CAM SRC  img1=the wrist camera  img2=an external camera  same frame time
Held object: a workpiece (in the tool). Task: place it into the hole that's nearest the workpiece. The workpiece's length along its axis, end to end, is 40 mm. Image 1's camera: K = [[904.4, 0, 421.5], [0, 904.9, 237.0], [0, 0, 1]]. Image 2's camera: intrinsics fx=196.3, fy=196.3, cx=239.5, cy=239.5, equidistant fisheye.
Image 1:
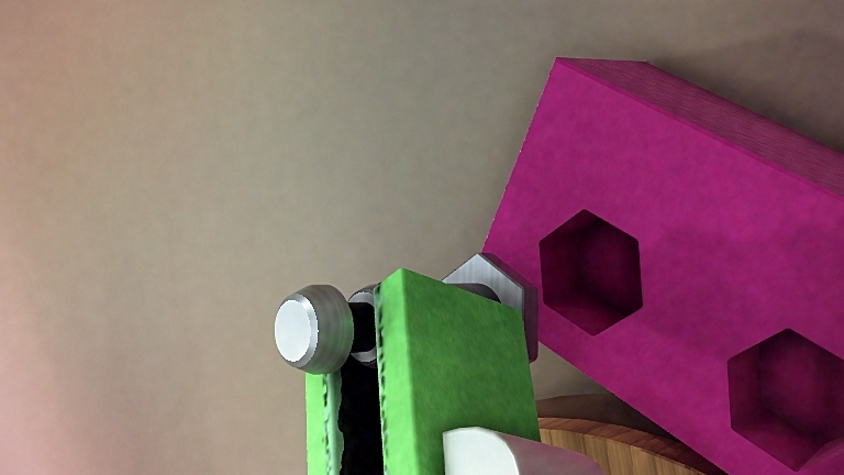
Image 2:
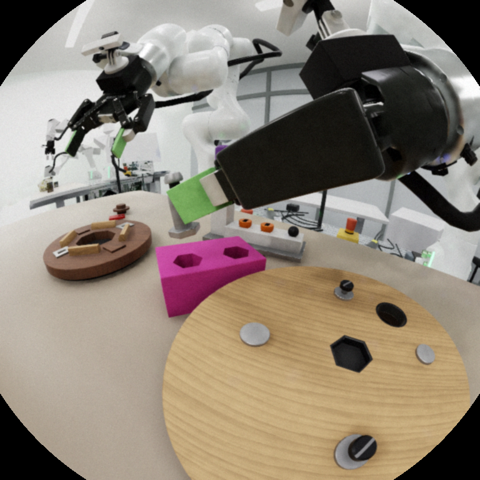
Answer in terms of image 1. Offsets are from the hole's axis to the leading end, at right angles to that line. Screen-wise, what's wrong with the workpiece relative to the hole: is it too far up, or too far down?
It's too far down on the screen.

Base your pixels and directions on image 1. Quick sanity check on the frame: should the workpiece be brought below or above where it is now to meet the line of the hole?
Above

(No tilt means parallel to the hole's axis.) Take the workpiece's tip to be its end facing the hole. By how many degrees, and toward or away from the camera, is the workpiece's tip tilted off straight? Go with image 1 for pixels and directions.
3 degrees, toward the camera.

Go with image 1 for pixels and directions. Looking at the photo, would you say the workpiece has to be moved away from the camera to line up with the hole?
No

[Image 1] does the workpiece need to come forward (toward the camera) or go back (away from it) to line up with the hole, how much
forward, 5 mm

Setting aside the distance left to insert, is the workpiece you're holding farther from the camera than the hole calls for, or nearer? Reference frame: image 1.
Farther

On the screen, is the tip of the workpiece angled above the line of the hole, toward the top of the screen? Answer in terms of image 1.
No

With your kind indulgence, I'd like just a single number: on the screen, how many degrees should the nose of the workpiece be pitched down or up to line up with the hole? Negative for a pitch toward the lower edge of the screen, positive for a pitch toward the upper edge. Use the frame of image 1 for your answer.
+10°
